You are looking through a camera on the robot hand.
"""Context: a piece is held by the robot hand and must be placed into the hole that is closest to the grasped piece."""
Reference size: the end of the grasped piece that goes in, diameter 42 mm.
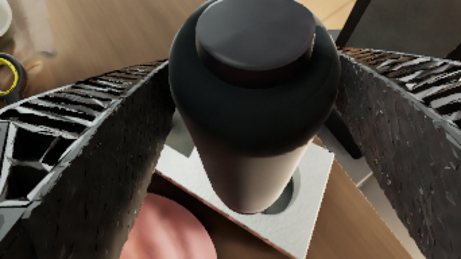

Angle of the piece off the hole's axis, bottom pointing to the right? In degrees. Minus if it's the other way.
+1
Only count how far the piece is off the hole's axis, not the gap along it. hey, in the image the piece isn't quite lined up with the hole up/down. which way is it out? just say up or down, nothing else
down
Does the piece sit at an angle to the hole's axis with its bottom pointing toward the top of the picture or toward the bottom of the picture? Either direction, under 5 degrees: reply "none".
Down
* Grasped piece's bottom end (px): [246, 177]
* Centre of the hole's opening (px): [267, 175]
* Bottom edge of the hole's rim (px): [270, 215]
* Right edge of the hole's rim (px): [300, 175]
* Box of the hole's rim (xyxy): [234, 140, 300, 215]
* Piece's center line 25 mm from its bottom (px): [247, 162]
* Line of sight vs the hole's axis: 10 degrees
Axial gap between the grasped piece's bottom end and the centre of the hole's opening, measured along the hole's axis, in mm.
Can't tell exactly from nearly end-on: about 9 to 32 mm. A side view would help.
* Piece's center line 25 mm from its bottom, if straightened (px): [247, 169]
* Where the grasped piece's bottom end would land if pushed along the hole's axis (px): [245, 183]
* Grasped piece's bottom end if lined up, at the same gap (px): [271, 168]
